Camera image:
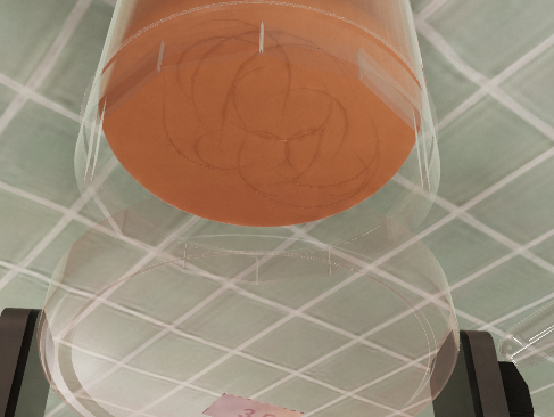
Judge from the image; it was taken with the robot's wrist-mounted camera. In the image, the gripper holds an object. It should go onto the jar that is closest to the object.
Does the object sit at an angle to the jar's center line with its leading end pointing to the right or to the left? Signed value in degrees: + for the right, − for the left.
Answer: -1

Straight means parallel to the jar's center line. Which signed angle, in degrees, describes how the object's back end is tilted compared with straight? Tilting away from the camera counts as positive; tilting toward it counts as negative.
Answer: -5°

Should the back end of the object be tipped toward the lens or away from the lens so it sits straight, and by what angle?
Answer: Away from the lens, 5°

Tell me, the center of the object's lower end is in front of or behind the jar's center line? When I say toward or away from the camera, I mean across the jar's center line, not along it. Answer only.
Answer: behind

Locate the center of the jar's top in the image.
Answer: (257, 189)

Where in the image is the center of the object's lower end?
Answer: (251, 327)

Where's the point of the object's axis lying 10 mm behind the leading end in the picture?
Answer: (250, 369)

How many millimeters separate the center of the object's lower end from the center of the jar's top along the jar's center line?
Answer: 26 mm

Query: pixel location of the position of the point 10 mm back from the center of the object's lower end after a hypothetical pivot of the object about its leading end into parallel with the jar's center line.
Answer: (249, 371)

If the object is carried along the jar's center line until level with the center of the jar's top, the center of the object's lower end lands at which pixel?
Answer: (254, 227)

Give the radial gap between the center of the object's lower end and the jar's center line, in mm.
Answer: 14
